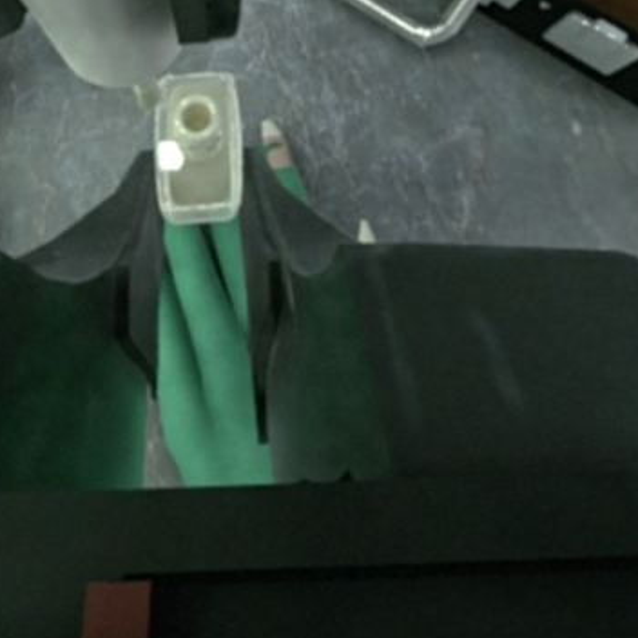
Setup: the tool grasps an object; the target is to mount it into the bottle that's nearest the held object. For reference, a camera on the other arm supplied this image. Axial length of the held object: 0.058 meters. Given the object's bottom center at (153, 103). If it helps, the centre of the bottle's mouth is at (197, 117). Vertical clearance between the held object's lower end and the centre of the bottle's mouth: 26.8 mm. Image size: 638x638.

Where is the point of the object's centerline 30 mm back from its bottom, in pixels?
(118, 17)
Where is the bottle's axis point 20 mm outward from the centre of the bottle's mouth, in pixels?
(193, 84)
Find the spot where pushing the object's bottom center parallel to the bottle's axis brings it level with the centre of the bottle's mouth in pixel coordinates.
(167, 144)
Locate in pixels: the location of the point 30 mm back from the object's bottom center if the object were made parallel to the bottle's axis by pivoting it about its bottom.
(125, 17)
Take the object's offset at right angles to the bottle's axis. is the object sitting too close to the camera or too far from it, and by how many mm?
too close to the camera, 4.6 mm
